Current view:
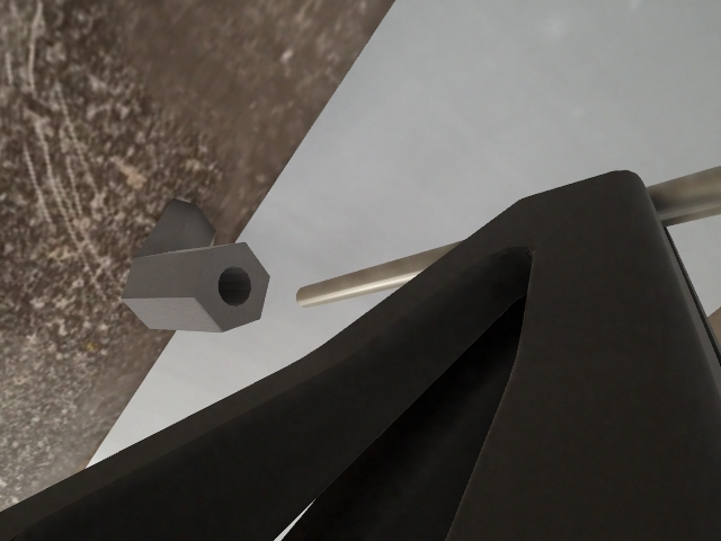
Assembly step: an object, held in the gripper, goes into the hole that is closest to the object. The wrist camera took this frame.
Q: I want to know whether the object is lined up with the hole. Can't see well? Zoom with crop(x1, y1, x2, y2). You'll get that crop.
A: crop(130, 160, 430, 460)
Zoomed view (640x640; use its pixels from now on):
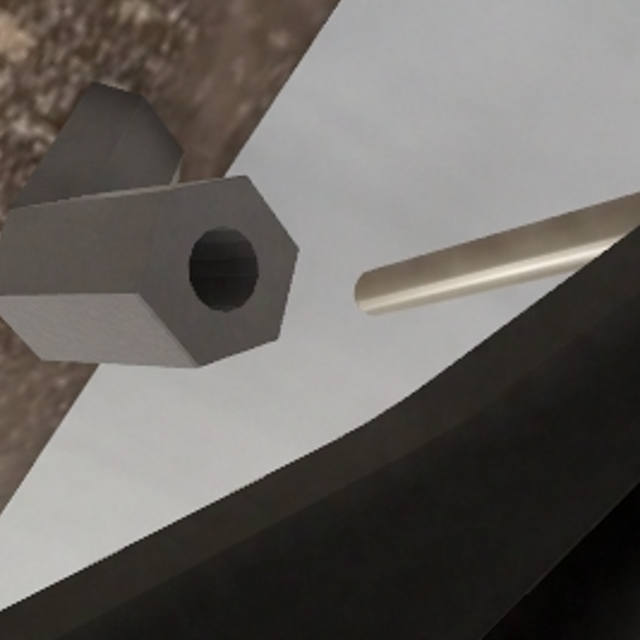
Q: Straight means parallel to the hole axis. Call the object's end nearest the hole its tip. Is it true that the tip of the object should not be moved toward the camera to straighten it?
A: No
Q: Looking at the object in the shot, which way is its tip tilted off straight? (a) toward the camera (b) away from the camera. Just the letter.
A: b
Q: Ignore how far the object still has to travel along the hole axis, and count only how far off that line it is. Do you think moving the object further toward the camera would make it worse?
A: Yes
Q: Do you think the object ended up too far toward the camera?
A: Yes
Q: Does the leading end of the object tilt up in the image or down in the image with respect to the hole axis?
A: down
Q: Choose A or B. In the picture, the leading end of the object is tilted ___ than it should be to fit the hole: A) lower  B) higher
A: A
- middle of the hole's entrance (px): (224, 269)
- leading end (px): (369, 294)
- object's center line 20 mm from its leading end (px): (501, 260)
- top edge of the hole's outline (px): (223, 226)
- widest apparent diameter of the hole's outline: 85 px
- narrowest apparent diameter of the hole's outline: 69 px
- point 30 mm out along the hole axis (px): (413, 261)
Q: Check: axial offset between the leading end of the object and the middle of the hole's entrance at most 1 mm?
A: no
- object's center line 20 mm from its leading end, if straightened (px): (533, 292)
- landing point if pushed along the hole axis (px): (204, 296)
